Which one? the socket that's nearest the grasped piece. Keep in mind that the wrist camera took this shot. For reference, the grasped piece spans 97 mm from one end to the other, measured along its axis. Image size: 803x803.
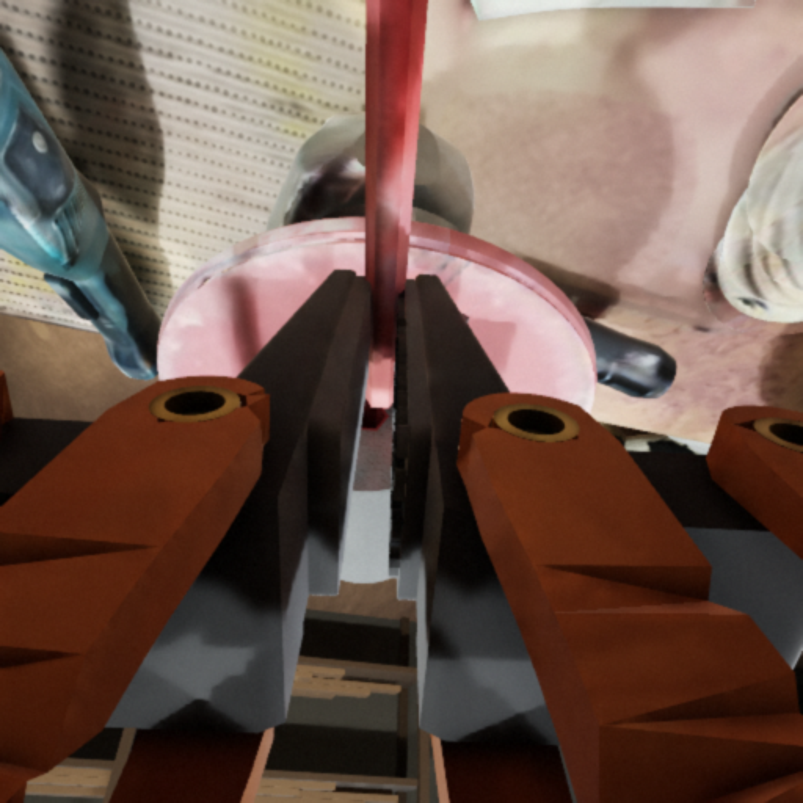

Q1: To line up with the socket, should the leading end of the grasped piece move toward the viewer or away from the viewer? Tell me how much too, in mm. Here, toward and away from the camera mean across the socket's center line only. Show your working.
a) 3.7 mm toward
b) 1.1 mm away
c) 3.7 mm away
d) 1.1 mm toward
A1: Leading end at [380, 396], socket at [367, 414]
Gap along the axis ≈ 2.3 mm
Pushed straight in, it lands at [380, 402]
Its miss has a component of 12.7 px away from the viewer
Scale that way ≈ 3.43 px/mm
Offset = 12.7 / 3.43 = 3.7 mm
Answer: a

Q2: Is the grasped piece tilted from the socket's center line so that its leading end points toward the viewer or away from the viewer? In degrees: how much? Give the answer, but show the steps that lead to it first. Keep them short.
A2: If it were straight, the grasped piece would be seen about 39° from end-on
It's seen about 38° from end-on
Its back end leans 39 - 38 = 1° toward the viewer, so its leading end points away from the viewer
Answer: Away, 1°

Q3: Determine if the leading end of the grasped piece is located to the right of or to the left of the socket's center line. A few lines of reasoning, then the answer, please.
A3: Leading end at [380, 396], socket at [367, 414]
Gap along the axis ≈ 2.3 mm
Pushed straight in, it lands at [380, 402]
Its miss has a component of 12.8 px to the right
Scale that way ≈ 4.32 px/mm
Offset = 12.8 / 4.32 = 3.0 mm
Answer: Right

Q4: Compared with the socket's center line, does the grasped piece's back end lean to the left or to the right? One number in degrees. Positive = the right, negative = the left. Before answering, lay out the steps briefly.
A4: Leading end at [380, 396]
50 mm back along its center line: [388, 203]
If it were straight, that would be at [390, 202]
The difference has a component of 1.8 px to the left
At about 6.21 px/mm, that's 1.8 / 6.21 = 0.3 mm
Its back end leans asin(0.3 / 50) = 0° that way
Answer: 0

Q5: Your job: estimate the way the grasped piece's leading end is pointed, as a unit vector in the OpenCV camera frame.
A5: [-0.05, 0.61, 0.79]
